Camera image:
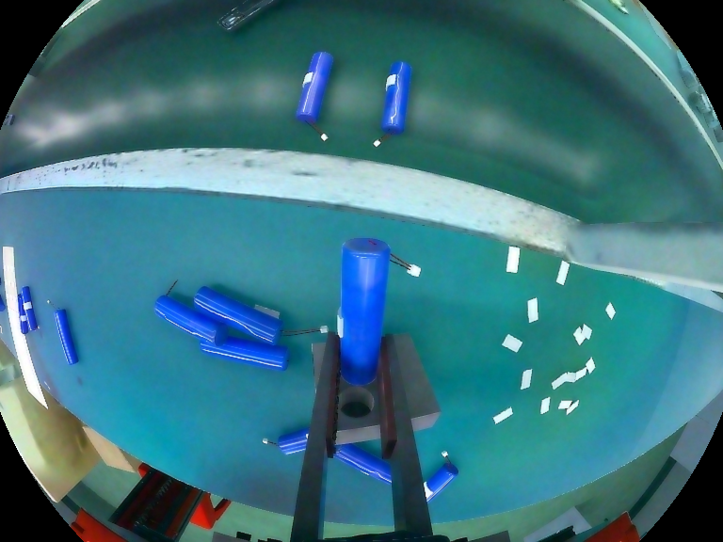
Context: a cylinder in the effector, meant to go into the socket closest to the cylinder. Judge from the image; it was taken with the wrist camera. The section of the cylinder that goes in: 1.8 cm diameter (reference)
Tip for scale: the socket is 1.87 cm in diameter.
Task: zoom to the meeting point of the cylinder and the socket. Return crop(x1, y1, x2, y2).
crop(270, 260, 470, 460)
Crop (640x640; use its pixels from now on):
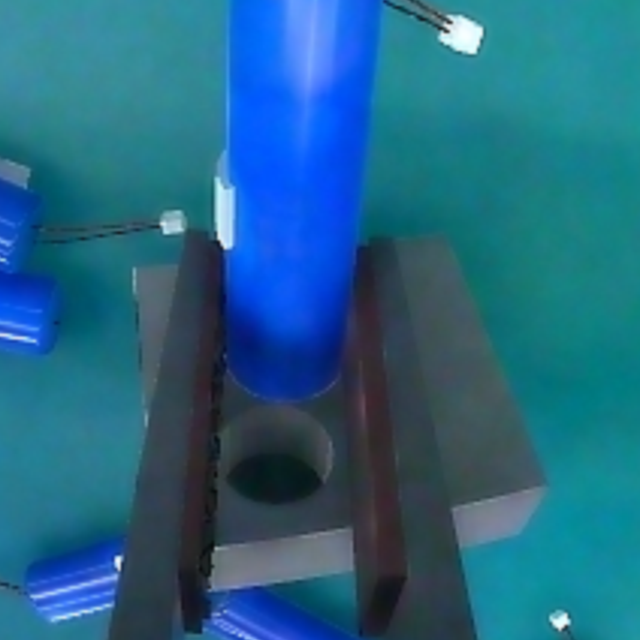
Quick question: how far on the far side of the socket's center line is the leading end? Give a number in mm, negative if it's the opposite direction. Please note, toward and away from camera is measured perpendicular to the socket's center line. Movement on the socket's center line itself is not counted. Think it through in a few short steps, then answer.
Leading end at [284, 363], socket at [274, 453]
Gap along the axis ≈ 12.9 mm
Pushed straight in, it lands at [281, 404]
Its miss has a component of 49.4 px away from the camera
Scale that way ≈ 5.16 px/mm
Offset = 49.4 / 5.16 = 9.6 mm
Answer: 9.6
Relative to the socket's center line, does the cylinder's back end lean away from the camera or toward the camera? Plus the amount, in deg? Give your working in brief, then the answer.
If it were straight, the cylinder would be seen about 33° from end-on
It's seen about 43° from end-on
Its back end leans 43 - 33 = 10° away from the camera, so its leading end points toward the camera
Answer: Away, 10 degrees
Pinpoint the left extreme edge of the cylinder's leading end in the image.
[225, 359]
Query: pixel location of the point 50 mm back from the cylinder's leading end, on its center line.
[302, 81]
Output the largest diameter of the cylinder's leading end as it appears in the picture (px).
117 px
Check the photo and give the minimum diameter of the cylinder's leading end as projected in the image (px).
83 px
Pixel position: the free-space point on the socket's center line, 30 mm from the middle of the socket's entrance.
[279, 352]
